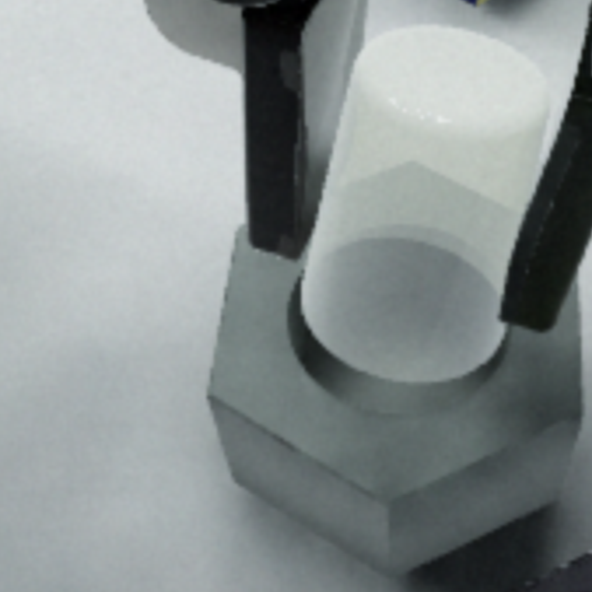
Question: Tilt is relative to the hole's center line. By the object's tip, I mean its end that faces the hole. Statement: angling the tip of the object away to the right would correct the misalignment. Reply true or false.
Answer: true

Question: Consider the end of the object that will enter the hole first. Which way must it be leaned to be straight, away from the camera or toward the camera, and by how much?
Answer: Away from the camera, 12°

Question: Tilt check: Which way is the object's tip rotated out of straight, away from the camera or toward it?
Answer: The tip is rotated 12° toward the camera.

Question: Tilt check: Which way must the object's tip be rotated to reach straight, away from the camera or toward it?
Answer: The tip must be rotated 12° away from the camera.

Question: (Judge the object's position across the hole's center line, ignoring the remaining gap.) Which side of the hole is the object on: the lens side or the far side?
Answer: the lens side

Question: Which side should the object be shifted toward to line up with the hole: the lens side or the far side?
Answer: the far side

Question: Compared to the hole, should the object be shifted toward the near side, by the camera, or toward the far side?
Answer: Toward the far side, 2.9 mm.
